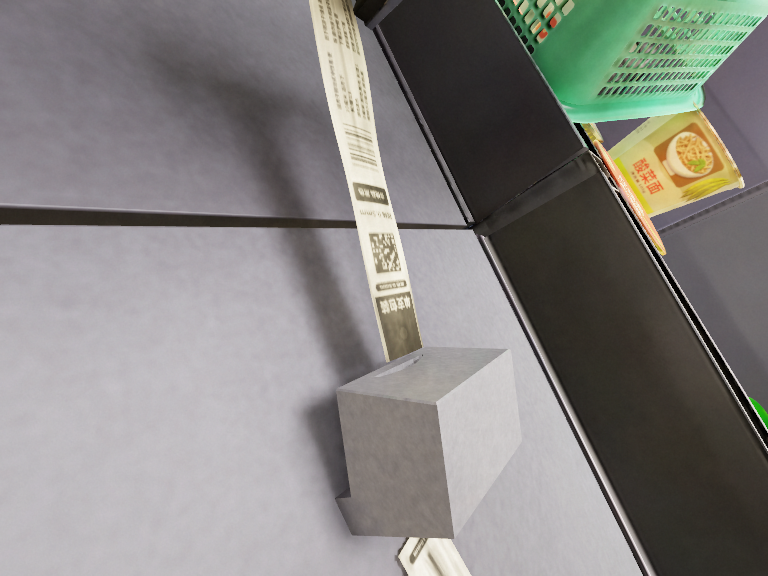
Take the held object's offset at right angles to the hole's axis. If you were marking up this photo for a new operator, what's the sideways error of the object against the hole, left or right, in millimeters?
Right, 1 mm
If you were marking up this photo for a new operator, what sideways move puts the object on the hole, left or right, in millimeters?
Left, 1 mm
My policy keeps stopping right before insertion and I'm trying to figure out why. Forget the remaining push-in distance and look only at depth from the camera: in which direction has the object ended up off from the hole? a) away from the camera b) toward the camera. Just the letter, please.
a
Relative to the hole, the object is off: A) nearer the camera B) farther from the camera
B
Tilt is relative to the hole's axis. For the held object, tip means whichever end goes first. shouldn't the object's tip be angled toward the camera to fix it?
no
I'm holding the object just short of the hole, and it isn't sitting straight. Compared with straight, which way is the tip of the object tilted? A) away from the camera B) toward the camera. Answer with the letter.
B
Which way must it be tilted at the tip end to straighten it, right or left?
left
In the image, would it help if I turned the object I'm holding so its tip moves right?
No
